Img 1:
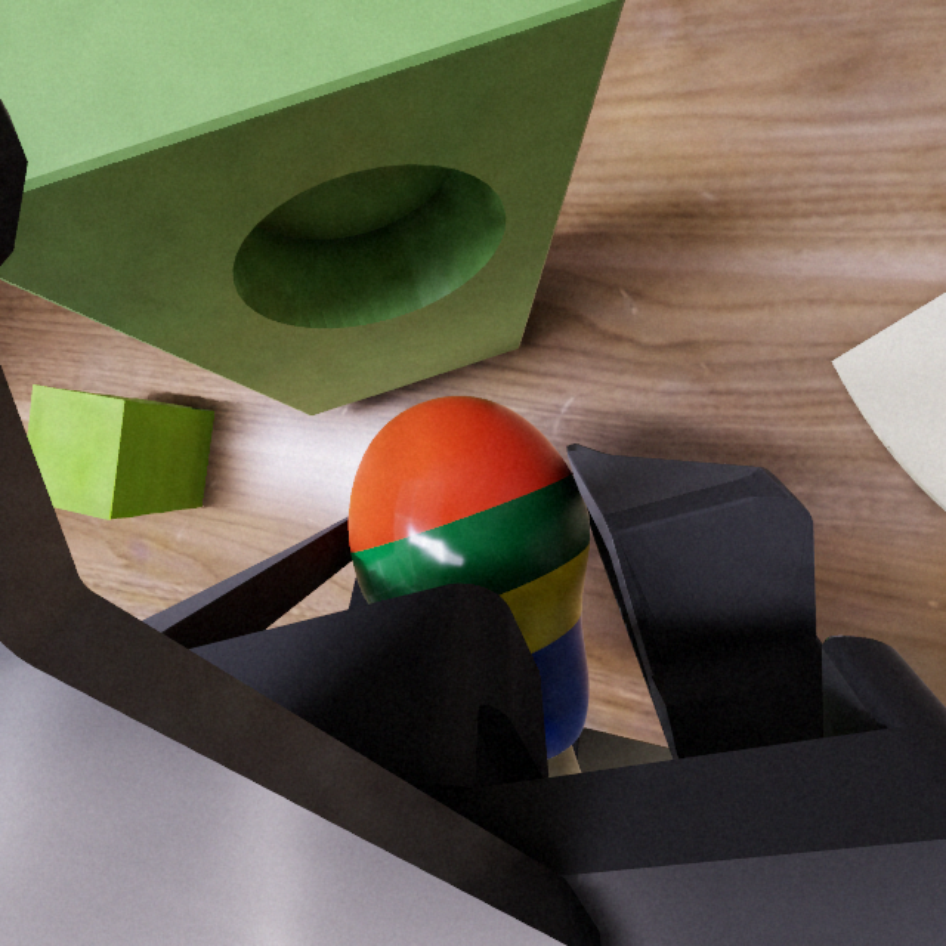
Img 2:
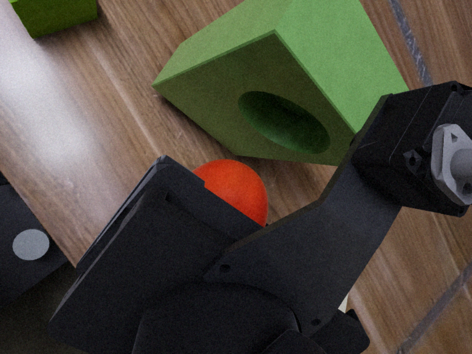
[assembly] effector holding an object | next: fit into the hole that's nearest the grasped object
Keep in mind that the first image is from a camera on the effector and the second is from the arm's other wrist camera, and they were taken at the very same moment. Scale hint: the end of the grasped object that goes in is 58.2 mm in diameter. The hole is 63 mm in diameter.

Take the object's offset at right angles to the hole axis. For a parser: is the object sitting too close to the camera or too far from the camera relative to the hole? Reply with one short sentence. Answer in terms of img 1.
It is too far from the camera.
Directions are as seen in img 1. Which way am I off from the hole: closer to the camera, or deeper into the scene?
Deeper into the scene.
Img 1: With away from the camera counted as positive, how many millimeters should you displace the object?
-13.0 mm
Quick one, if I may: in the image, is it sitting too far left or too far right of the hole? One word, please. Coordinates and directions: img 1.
right
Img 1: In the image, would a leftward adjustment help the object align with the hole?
Yes
